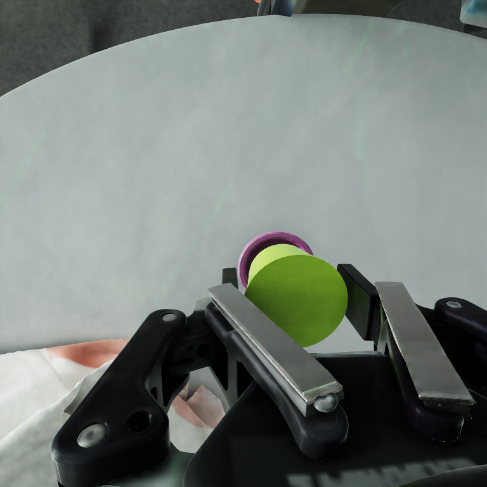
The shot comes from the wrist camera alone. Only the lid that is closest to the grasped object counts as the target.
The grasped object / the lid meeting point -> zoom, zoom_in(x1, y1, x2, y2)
zoom_in(210, 200, 330, 320)
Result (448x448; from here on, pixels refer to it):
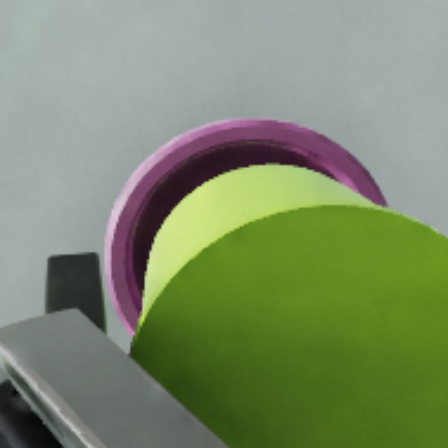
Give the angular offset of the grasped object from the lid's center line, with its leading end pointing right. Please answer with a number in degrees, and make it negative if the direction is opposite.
0
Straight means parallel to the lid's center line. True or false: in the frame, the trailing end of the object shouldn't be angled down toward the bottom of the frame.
True
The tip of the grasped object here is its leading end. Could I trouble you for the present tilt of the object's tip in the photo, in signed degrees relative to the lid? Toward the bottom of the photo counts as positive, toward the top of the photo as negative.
-3°
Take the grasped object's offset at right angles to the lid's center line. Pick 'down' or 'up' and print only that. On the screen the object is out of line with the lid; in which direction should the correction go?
down
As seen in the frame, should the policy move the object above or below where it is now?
Below
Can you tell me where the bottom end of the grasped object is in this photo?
(265, 272)
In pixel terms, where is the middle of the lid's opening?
(252, 257)
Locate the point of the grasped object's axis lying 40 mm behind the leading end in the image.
(325, 361)
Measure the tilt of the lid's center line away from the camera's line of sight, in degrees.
16°
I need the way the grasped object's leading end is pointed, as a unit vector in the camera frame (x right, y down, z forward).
[-0.07, -0.19, 0.98]
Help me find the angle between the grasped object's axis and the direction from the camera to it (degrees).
20°
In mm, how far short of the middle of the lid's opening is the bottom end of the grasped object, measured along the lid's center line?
19 mm
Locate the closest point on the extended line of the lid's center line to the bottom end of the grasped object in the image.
(272, 282)
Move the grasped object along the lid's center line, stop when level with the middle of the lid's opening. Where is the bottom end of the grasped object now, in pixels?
(245, 248)
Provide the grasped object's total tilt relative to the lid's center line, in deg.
3°
